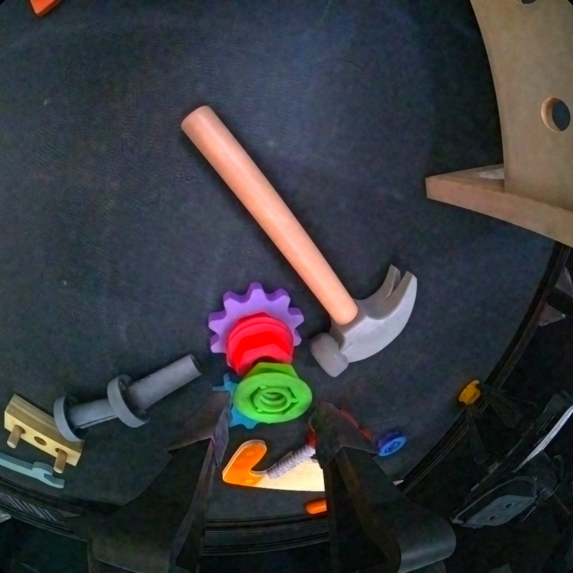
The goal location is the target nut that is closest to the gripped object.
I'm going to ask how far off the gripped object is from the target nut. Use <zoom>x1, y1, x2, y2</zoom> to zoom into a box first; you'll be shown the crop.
<zoom>210, 290, 350, 430</zoom>
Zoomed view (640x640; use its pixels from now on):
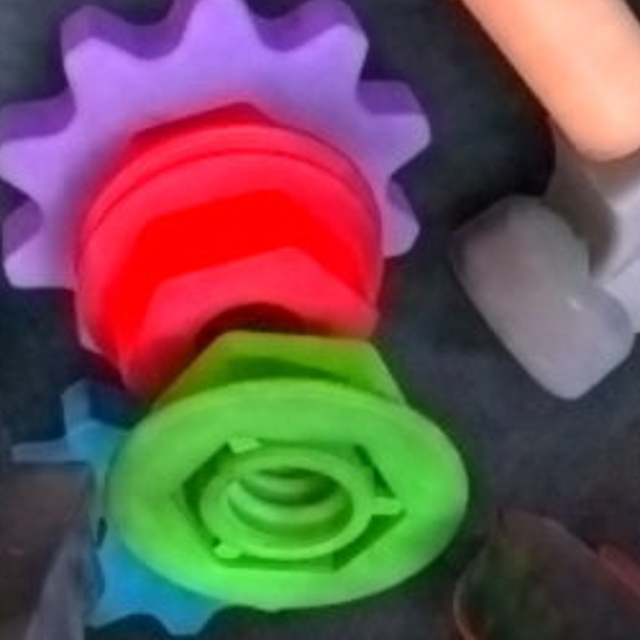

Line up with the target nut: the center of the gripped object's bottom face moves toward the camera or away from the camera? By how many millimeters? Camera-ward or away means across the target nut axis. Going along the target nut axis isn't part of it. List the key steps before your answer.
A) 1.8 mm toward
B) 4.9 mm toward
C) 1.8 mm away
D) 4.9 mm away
Leading end at (285, 417), target nut at (250, 352)
Gap along the axis ≈ 5.6 mm
Pushed straight on, it lands at (274, 381)
Its miss has a component of 33.9 px away from the camera
Scale that way ≈ 6.93 px/mm
Offset = 33.9 / 6.93 = 4.9 mm
Answer: B

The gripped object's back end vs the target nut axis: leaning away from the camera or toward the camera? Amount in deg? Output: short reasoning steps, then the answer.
Leading end at (285, 417)
10 mm back along its center line: (286, 491)
If it were straight, that would be at (306, 487)
The difference has a component of 0.6 px away from the camera
At about 6.69 px/mm, that's 0.6 / 6.69 = 0.1 mm
Its back end leans asin(0.1 / 10) = 1° that way, so its leading end points toward the camera
Answer: Away, 1 degree

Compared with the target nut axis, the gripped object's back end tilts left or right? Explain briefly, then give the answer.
Leading end at (285, 417)
10 mm back along its center line: (286, 491)
If it were straight, that would be at (306, 487)
The difference has a component of 21.1 px left
At about 10.39 px/mm, that's 21.1 / 10.39 = 2.0 mm
Its back end leans asin(2.0 / 10) = 12° that way, so its leading end points right
Answer: Left

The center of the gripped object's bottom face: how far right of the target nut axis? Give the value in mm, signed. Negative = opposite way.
1.6
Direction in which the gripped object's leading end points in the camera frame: [-0.04, -0.46, 0.88]
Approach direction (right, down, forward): [-0.24, -0.41, 0.88]
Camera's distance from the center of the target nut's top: 13.2 cm
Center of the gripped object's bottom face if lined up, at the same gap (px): (261, 388)
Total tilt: 12 degrees
